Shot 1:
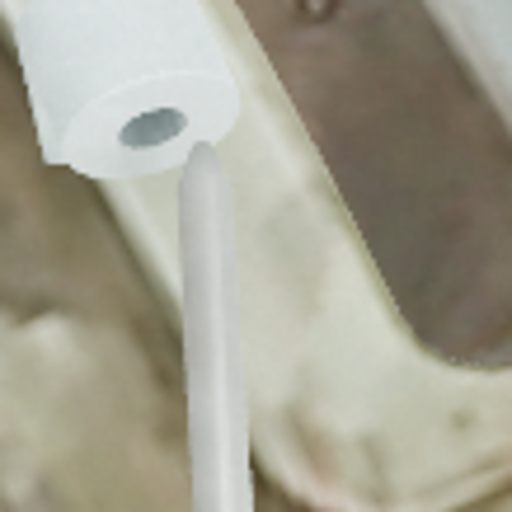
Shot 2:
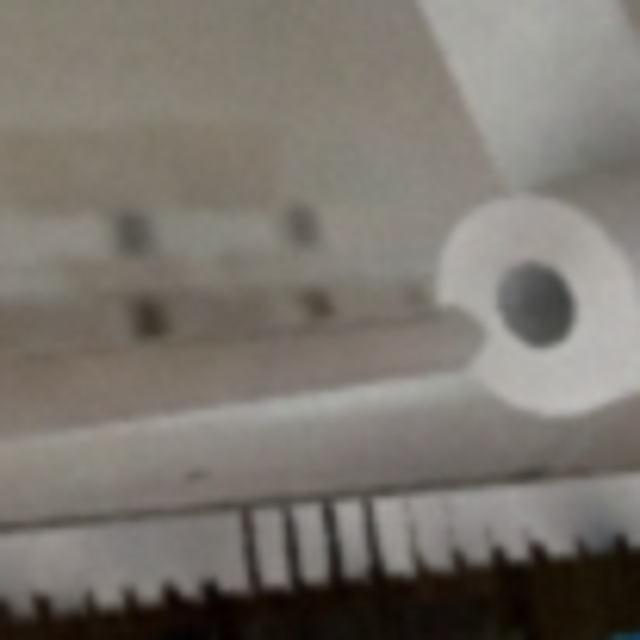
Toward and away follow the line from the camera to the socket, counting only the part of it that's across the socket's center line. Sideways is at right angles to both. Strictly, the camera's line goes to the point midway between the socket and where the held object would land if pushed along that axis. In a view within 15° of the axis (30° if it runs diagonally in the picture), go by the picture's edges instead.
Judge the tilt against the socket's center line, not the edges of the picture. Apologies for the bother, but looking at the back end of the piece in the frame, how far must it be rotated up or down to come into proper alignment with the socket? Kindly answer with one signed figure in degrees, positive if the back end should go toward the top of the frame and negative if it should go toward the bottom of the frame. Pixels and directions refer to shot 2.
-5°
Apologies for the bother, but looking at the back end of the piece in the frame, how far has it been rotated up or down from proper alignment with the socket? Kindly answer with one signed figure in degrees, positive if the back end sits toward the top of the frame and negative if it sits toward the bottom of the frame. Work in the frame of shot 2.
+5°
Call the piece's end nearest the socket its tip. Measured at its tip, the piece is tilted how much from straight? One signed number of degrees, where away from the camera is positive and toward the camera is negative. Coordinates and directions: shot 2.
+15°
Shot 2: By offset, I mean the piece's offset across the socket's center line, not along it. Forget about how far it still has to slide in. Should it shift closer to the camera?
Yes
